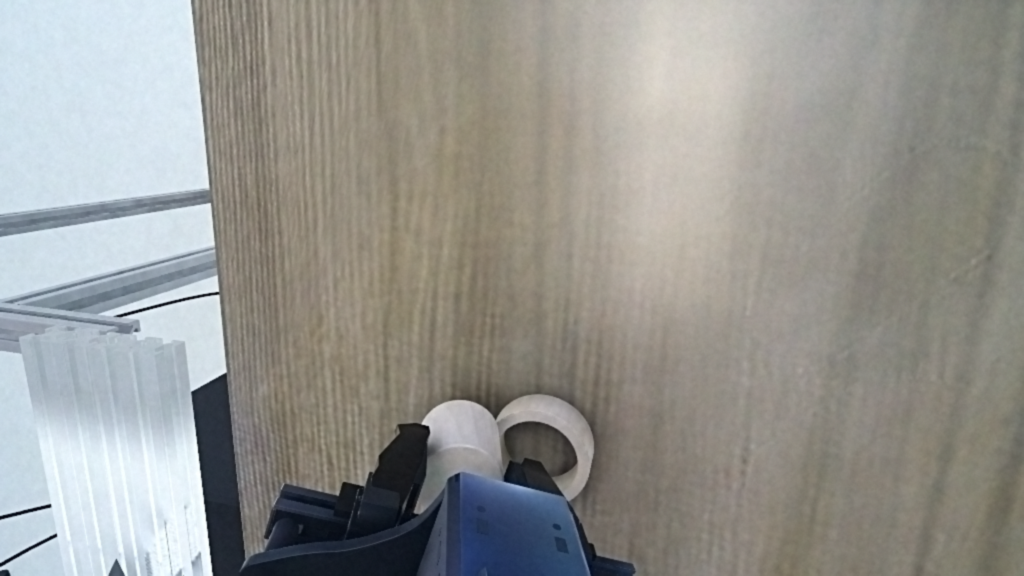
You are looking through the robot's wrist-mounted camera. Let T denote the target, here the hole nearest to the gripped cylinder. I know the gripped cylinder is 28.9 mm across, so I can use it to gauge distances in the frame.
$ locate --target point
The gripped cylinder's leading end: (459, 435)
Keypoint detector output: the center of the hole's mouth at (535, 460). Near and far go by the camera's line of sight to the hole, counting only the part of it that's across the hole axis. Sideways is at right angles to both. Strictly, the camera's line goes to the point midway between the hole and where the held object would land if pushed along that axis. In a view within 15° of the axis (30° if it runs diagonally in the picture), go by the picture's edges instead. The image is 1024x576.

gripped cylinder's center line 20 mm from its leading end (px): (459, 466)
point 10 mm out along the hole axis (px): (529, 474)
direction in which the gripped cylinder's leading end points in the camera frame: [-0.09, -0.29, 0.95]
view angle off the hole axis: 32.6°
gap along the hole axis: 9.9 mm
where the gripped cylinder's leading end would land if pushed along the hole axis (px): (467, 422)
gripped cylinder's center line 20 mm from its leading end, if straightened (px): (440, 463)
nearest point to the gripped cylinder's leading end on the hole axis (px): (529, 474)
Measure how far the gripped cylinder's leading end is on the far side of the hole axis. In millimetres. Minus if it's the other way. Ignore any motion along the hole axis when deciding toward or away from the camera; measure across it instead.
-0.2
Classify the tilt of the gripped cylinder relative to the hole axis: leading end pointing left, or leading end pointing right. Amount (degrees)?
left, 17.9°
